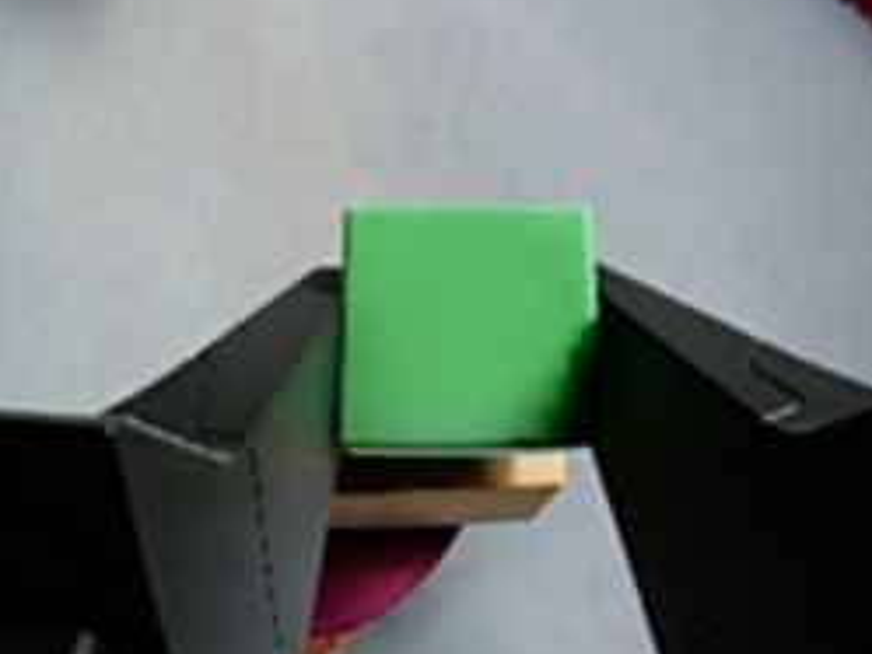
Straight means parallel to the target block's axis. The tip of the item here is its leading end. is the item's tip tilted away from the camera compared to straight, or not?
yes
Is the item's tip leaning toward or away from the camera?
It's leaning away from the camera.
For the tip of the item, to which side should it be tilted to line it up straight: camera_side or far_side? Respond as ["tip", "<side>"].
["tip", "camera_side"]
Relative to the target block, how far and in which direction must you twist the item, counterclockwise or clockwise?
Twist it 2° counterclockwise.
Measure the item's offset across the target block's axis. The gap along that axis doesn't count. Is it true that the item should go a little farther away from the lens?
No
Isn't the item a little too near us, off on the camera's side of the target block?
No
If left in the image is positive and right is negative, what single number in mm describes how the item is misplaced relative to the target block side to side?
-10.1 mm
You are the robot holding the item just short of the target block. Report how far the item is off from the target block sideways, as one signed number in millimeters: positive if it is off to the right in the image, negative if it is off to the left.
+10.1 mm
